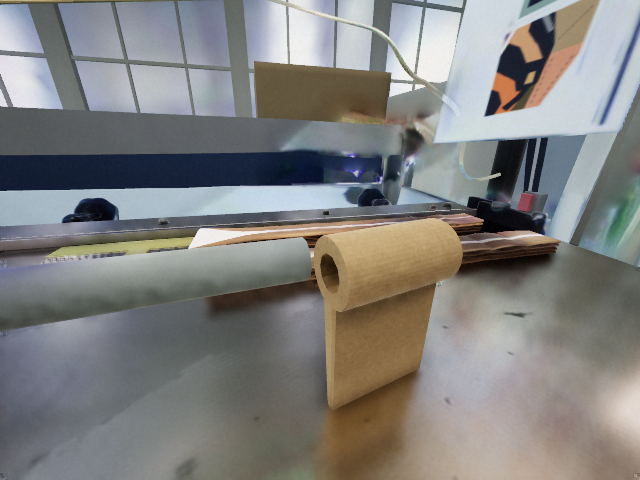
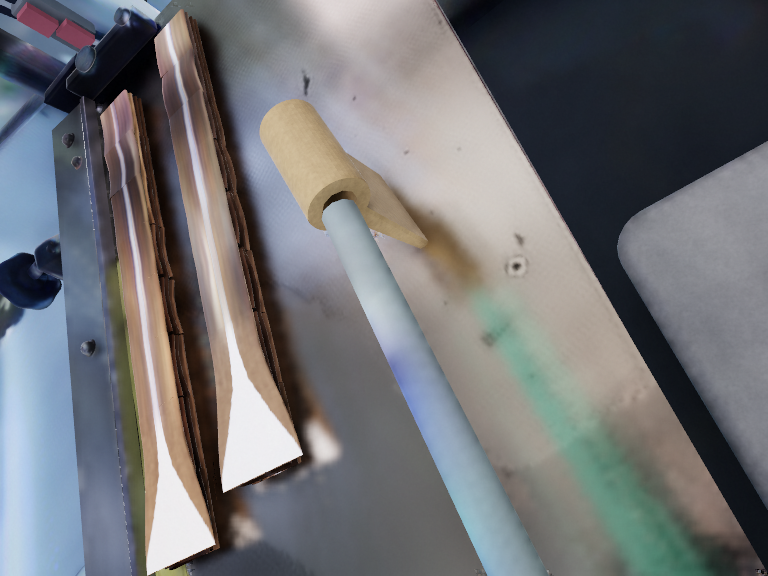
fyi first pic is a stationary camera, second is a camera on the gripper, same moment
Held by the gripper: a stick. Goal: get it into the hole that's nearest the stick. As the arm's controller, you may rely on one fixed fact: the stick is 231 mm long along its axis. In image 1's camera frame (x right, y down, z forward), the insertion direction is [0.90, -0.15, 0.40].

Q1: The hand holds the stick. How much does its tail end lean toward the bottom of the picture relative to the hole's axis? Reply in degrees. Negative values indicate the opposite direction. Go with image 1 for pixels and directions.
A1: -3.5

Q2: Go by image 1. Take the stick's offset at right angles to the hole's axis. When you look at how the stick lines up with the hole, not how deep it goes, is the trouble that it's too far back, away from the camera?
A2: No

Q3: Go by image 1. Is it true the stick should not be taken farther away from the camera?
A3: No

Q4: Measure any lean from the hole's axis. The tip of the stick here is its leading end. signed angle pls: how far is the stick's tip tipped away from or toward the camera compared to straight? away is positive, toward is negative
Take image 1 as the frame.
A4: -3.5°

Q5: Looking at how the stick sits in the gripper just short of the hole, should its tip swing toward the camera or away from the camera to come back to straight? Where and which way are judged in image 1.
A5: Its tip should swing 3.5° away from the camera.
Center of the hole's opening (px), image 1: (329, 273)
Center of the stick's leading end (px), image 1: (304, 258)
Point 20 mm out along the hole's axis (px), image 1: (268, 287)
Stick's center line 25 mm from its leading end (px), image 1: (213, 271)
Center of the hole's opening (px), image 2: (339, 205)
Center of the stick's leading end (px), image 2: (339, 212)
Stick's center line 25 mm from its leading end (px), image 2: (367, 269)
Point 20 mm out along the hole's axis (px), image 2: (364, 244)
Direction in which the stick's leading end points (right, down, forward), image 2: [-0.39, -0.78, 0.49]
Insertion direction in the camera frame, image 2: [-0.46, -0.73, 0.49]
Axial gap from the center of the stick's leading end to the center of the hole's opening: 9.0 mm
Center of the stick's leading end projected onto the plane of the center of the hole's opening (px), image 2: (328, 195)
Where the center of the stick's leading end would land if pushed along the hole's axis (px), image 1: (331, 253)
